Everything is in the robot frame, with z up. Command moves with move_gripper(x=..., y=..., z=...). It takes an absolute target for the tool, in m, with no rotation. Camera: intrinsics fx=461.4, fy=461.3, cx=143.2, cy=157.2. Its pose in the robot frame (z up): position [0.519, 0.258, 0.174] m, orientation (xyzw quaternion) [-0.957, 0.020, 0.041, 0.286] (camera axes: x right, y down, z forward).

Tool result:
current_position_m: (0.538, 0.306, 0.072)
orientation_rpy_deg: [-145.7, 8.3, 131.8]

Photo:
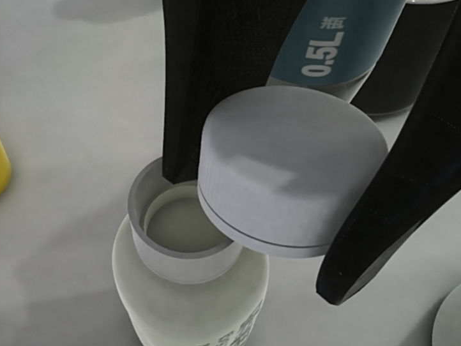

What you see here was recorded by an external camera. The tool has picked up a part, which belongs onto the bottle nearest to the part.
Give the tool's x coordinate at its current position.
0.538 m
